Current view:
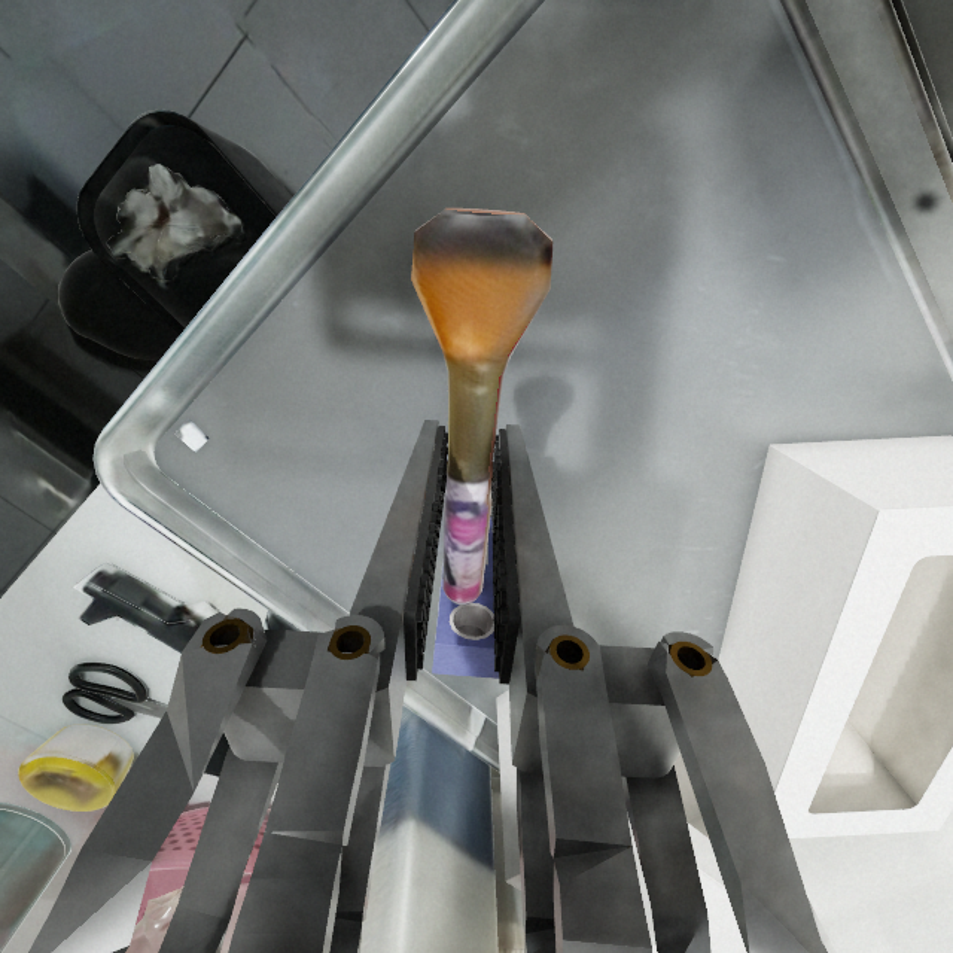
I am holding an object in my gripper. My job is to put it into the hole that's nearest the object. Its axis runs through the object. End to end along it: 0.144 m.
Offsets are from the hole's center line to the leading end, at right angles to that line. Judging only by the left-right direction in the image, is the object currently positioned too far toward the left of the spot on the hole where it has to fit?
Yes

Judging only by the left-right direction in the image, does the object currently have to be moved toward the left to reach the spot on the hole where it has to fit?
No

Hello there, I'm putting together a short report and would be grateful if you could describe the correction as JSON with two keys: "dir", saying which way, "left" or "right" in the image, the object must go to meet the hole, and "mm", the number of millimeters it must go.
{"dir": "right", "mm": 6.9}

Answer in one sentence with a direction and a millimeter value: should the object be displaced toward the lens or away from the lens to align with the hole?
It should be displaced 3.4 mm away from the lens.

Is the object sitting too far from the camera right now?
No

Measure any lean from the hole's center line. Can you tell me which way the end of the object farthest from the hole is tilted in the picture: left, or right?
Left

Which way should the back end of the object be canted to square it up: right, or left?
It should be canted right.
